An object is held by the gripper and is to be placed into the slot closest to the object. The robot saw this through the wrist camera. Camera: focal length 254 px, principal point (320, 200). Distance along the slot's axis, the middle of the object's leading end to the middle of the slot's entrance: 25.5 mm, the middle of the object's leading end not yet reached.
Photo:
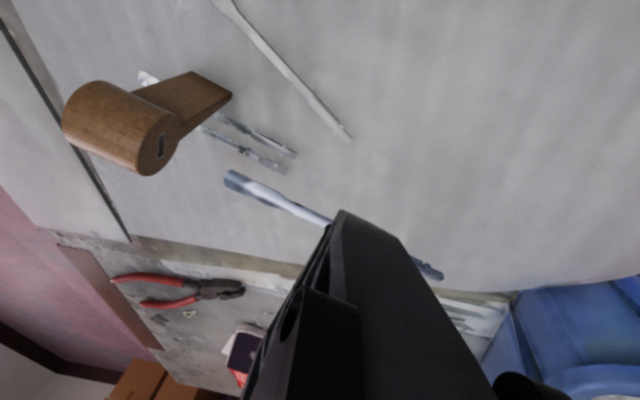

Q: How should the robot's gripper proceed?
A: Roll the object 3° anticlockwise, as seen from its tail end. Shift the object 5.4 mm further from the camera. Then slide it straight in.
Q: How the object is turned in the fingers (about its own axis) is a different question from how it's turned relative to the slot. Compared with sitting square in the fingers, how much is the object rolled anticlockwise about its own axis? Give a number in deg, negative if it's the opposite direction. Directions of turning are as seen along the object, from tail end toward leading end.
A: 5
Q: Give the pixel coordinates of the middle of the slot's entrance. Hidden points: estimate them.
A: (161, 146)
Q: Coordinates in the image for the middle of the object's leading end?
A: (224, 176)
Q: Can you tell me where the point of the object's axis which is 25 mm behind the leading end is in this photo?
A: (288, 206)
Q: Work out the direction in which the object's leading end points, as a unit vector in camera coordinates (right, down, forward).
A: [-0.89, -0.42, -0.16]
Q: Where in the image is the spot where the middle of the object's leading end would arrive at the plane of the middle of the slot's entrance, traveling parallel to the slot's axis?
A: (153, 143)
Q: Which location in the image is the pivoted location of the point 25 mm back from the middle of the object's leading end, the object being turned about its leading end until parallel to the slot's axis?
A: (288, 206)
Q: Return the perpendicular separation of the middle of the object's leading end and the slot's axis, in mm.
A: 5.4
